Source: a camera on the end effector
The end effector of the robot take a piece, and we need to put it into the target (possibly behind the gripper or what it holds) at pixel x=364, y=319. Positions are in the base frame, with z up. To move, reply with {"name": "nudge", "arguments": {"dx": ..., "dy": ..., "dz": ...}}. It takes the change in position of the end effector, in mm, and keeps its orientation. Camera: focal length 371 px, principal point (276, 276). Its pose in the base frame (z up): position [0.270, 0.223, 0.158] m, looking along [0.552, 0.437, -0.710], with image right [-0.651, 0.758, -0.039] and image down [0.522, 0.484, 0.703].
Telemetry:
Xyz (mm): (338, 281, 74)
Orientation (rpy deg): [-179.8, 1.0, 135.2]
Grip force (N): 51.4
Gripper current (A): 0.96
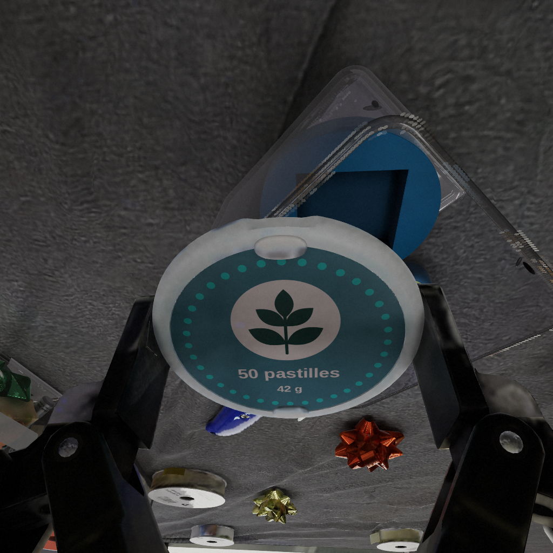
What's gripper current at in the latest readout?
0.96 A
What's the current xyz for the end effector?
(338, 281, 74)
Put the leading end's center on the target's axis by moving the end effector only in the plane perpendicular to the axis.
{"name": "nudge", "arguments": {"dx": -11, "dy": 25, "dz": 0}}
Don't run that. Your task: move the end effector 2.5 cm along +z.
{"name": "nudge", "arguments": {"dx": 0, "dy": 0, "dz": 25}}
